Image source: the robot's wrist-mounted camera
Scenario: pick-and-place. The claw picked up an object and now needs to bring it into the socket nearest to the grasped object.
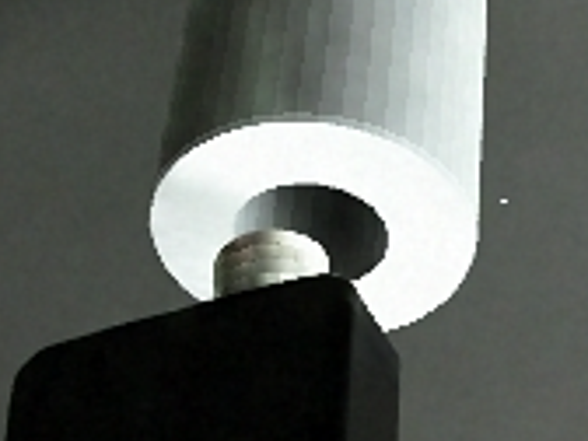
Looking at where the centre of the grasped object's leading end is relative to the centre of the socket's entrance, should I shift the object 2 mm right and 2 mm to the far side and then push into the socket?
No. Tilt the object's back end 6° left and 2° to the far side, pivoting on its leading end. Then make that move, and slide it straight in.
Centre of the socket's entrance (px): (310, 236)
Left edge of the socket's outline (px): (232, 226)
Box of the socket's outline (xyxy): [232, 182, 389, 287]
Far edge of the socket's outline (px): (304, 286)
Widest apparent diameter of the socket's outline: 158 px
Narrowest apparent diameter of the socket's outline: 104 px
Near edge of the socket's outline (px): (317, 183)
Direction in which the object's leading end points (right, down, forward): [0.00, -0.72, 0.70]
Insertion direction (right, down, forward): [0.11, -0.74, 0.67]
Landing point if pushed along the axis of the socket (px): (278, 213)
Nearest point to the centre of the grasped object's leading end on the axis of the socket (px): (304, 293)
